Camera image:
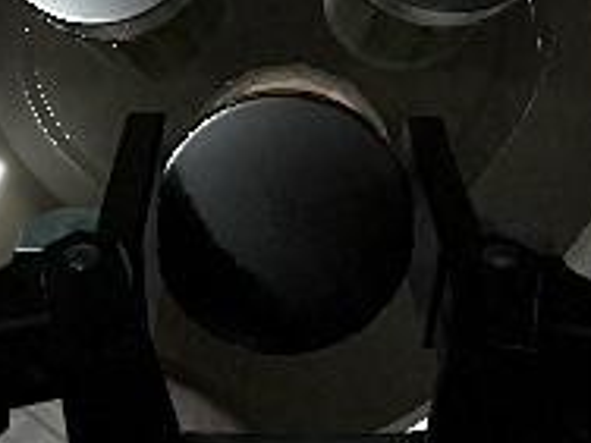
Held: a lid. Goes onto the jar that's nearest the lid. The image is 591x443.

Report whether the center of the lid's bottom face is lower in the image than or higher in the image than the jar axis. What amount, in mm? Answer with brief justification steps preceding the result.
Lower end at [283, 215], jar at [288, 165]
Gap along the axis ≈ 4.4 mm
Pushed straight on, it lands at [283, 215]
Its miss has a component of 49.8 px down in the image
Scale that way ≈ 5.52 px/mm
Offset = 49.8 / 5.52 = 9.0 mm
Answer: Lower, 9.0 mm
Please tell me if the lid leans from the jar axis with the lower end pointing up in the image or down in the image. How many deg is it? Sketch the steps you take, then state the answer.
Lower end at [283, 215]
10 mm back along its center line: [282, 223]
If it were straight, that would be at [283, 216]
The difference has a component of 7.7 px down in the image
At about 6.02 px/mm, that's 7.7 / 6.02 = 1.3 mm
Its rear end leans asin(1.3 / 10) = 7° that way, so its lower end points up in the image
Answer: Up, 7°
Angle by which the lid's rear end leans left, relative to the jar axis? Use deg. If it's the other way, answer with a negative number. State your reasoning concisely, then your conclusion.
Lower end at [283, 215]
10 mm back along its center line: [282, 223]
If it were straight, that would be at [283, 216]
The difference has a component of 0.7 px left
At about 6.06 px/mm, that's 0.7 / 6.06 = 0.1 mm
Its rear end leans asin(0.1 / 10) = 1° that way, so its lower end points right
Answer: 1
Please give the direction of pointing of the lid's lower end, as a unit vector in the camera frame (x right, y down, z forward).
[0.01, 0.04, 1.00]
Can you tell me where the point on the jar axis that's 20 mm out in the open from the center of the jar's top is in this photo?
[289, 160]
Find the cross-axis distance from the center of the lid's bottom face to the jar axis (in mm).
9.1 mm
